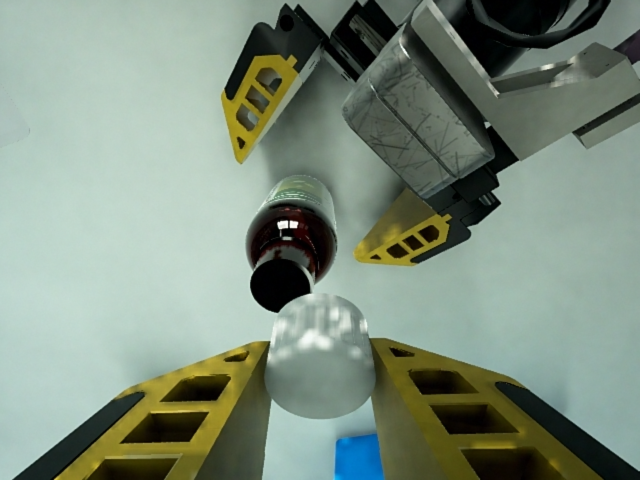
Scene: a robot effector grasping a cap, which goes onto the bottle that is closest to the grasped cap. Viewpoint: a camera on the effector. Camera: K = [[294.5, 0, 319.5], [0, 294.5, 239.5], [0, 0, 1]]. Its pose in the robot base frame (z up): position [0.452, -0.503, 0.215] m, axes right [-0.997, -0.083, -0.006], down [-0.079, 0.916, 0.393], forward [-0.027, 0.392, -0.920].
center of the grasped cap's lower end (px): [320, 331]
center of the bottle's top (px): [282, 287]
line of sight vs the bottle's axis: 33°
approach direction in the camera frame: [0.01, -0.39, 0.92]
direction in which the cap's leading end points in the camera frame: [0.01, -0.42, 0.91]
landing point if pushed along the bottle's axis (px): [320, 288]
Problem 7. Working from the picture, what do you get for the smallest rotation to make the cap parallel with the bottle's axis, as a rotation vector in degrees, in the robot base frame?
[2, 0, 0]
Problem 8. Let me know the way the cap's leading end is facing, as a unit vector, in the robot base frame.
[0.00, -0.03, -1.00]
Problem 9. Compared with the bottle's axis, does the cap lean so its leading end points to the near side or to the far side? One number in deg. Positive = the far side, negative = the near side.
-2
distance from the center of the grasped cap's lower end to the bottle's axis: 15.4 mm
